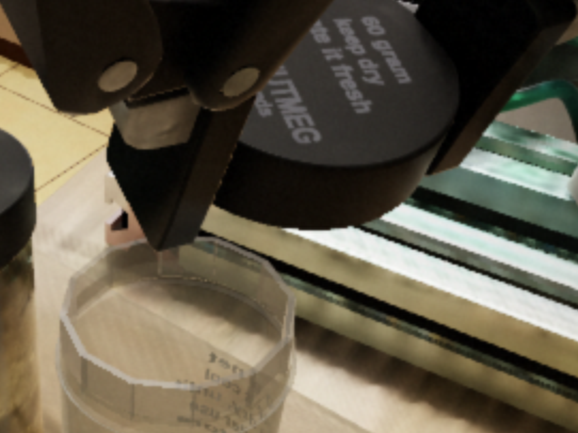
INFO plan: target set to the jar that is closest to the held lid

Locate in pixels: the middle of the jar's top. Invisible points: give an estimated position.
(176, 306)
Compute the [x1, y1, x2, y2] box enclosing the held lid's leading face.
[137, 27, 426, 231]
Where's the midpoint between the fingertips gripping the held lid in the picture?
(279, 174)
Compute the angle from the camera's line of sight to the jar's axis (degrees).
49
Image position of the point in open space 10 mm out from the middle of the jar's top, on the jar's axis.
(179, 264)
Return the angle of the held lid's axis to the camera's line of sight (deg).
51
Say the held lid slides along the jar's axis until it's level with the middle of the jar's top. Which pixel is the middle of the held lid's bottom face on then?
(261, 262)
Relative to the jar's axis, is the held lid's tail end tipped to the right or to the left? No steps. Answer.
right
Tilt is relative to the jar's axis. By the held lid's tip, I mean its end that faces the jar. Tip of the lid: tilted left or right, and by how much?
Left by 10°
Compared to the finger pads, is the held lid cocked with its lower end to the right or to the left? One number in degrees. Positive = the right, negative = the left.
-1
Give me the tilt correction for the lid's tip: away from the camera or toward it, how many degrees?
Toward the camera, 9°
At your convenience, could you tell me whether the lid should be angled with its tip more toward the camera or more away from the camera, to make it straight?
Toward
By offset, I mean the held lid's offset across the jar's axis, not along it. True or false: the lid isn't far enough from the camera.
False
